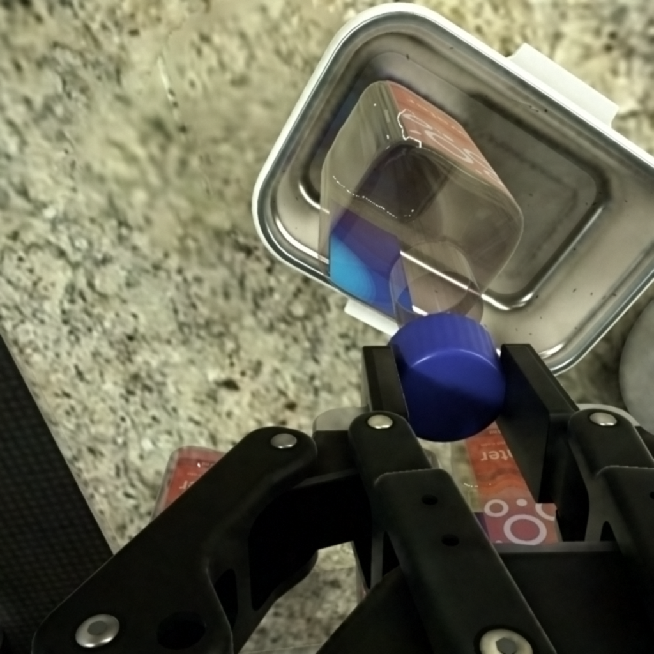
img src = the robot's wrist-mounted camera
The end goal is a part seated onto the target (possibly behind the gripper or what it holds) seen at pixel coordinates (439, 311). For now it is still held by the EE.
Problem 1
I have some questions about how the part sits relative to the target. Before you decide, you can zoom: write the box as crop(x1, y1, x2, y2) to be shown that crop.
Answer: crop(340, 220, 580, 460)
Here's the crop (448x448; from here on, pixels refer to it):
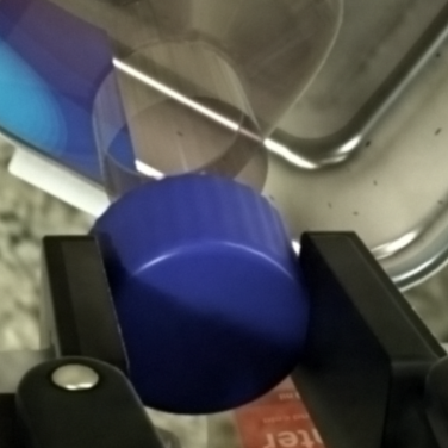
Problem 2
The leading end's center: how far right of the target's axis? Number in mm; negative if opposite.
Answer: -3.8
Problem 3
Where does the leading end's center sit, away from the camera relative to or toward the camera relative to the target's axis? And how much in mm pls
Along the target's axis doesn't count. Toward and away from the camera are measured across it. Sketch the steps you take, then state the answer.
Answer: Leading end at [184, 265], target at [185, 171]
Gap along the axis ≈ 17.3 mm
Pushed straight on, it lands at [169, 205]
Its miss has a component of 29.0 px away from the camera
Scale that way ≈ 5.53 px/mm
Offset = 29.0 / 5.53 = 5.2 mm
So: Away, 5.2 mm
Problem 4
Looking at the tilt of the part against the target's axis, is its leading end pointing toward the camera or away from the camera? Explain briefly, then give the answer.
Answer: If it were straight, the part would be seen about 34° from end-on
It's seen about 36° from end-on
Its tail end leans 36 - 34 = 2° away from the camera, so its leading end points toward the camera
So: Toward
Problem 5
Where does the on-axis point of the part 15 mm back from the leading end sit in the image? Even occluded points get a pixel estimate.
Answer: [201, 328]
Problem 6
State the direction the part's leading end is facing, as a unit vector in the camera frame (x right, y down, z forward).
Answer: [-0.01, -0.52, 0.85]
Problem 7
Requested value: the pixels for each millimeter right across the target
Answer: 6.5
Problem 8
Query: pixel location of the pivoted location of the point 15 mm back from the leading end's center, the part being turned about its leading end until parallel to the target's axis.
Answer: [200, 325]
